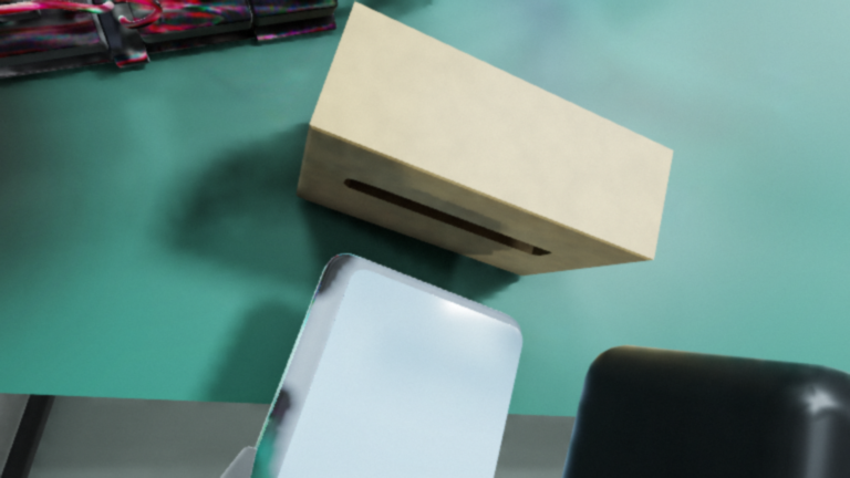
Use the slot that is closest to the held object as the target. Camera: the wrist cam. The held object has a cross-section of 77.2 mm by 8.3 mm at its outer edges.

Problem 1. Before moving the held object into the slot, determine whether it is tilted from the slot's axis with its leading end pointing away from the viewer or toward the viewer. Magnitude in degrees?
8° away
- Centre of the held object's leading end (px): (432, 286)
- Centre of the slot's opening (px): (450, 219)
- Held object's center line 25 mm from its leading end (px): (412, 353)
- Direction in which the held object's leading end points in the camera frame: [0.28, -0.89, 0.35]
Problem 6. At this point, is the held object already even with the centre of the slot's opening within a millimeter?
No
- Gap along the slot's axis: 25 mm
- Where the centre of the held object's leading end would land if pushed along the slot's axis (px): (450, 223)
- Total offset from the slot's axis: 4 mm
